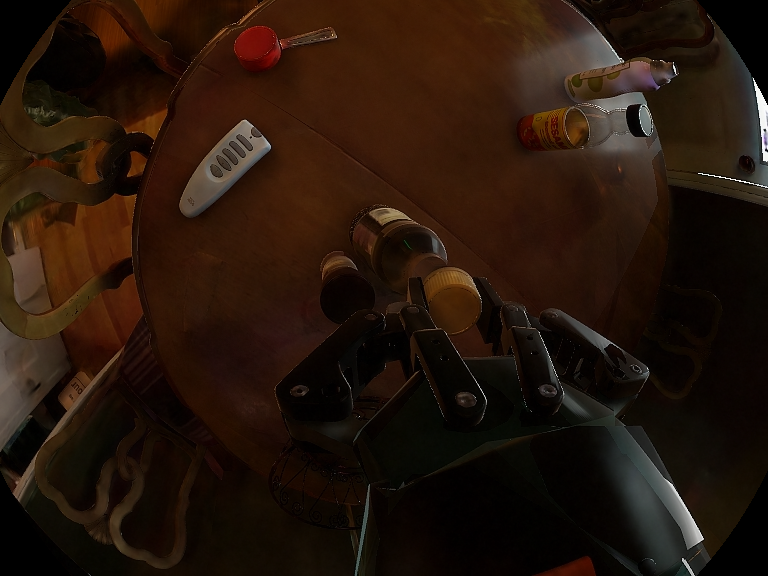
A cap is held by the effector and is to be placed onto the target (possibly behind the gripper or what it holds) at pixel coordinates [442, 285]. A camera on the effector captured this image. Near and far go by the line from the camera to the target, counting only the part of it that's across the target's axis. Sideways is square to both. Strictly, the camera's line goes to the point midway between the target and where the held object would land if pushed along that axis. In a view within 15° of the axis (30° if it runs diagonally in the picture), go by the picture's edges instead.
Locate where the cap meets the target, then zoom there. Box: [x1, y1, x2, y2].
[390, 230, 490, 330]
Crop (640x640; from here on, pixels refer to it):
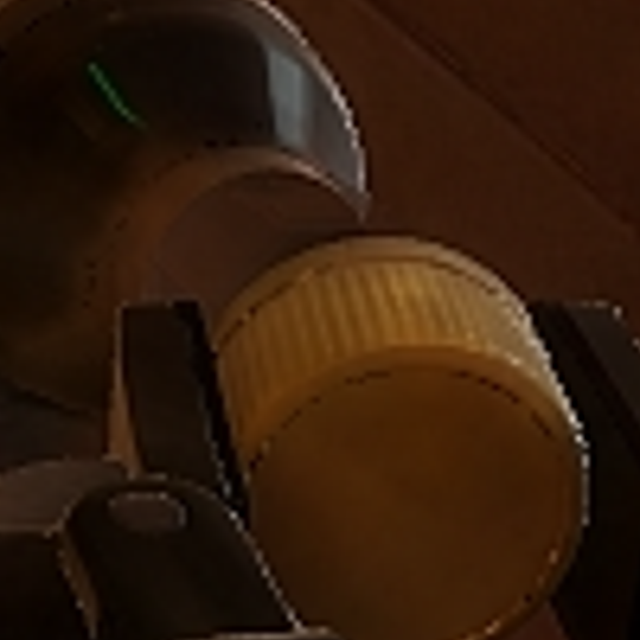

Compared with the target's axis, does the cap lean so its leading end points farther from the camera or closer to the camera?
farther

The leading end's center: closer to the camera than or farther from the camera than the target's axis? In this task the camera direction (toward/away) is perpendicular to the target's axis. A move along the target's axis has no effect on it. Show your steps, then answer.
Leading end at (367, 408), target at (334, 353)
Gap along the axis ≈ 5.7 mm
Pushed straight on, it lands at (342, 387)
Its miss has a component of 27.5 px farther from the camera
Scale that way ≈ 9.28 px/mm
Offset = 27.5 / 9.28 = 3.0 mm
So: farther
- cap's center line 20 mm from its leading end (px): (403, 526)
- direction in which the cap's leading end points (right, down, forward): [0.04, -0.46, 0.89]
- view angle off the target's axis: 31°
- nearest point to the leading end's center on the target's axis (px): (359, 373)
